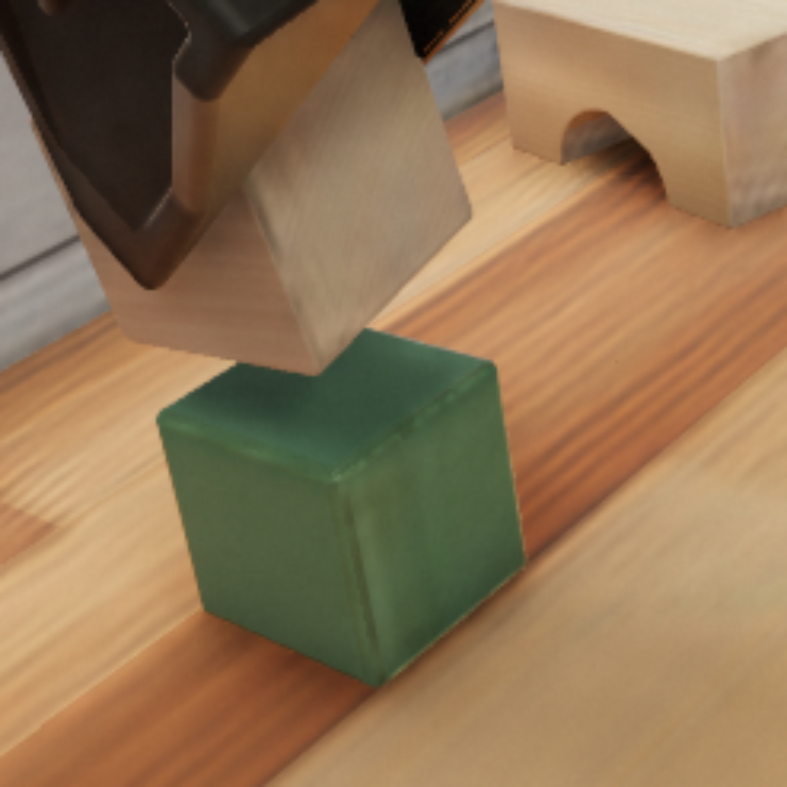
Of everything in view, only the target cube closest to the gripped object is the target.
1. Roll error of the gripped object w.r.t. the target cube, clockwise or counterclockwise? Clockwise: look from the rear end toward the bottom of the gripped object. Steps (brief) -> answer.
Across its bottom, its midline runs from [218, 360] to [376, 210]
Matched to the target cube, that would run from [211, 358] to [383, 211]
So it's rolled about 4° counterclockwise
Answer: Counterclockwise
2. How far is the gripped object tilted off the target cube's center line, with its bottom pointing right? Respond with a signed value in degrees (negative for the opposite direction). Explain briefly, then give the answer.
Bottom at [300, 282]
10 mm back along its center line: [272, 206]
If it were straight, that would be at [284, 200]
The difference has a component of 13.3 px left
At about 9.18 px/mm, that's 13.3 / 9.18 = 1.4 mm
Its rear end leans asin(1.4 / 10) = 8° that way, so its bottom points right
Answer: +8
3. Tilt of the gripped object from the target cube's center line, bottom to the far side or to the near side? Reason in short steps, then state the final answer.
If it were straight, the gripped object would be seen about 66° from end-on
It's seen about 61° from end-on
Its rear end leans 66 - 61 = 5° to the near side, so its bottom points to the far side
Answer: Far side
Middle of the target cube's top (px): [323, 385]
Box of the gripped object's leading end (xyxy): [124, 200, 478, 380]
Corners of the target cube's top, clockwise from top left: [147, 412], [315, 308], [502, 357], [333, 477]
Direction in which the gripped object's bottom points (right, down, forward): [0.30, 0.82, 0.48]
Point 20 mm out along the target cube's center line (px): [293, 226]
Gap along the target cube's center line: 13.1 mm
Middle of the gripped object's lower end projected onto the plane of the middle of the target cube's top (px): [320, 384]
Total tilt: 10°
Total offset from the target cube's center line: 0.4 mm
